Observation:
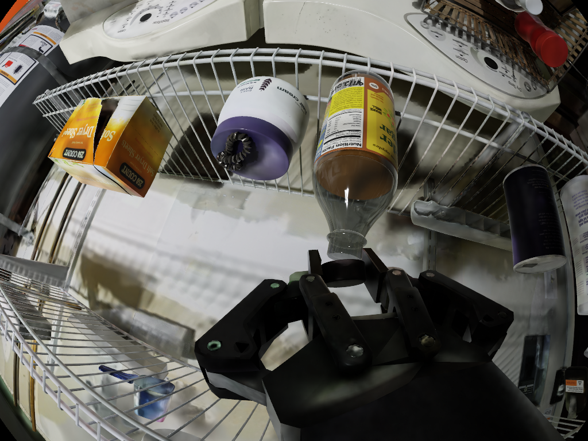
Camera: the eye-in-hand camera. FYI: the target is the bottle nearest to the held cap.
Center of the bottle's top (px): (343, 258)
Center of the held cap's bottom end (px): (342, 265)
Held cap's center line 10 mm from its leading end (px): (343, 279)
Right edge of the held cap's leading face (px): (364, 263)
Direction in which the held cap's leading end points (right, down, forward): [-0.02, -0.91, 0.42]
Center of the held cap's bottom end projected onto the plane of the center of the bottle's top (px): (343, 255)
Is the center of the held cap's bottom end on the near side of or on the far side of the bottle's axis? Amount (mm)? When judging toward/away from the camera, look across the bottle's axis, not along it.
Can't tell exactly from this view: probably between 13 mm to the near side and 2 mm to the near side. A closer look or another angle would help.
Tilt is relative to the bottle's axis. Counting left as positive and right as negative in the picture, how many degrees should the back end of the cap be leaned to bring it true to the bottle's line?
15°
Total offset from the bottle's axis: 6 mm
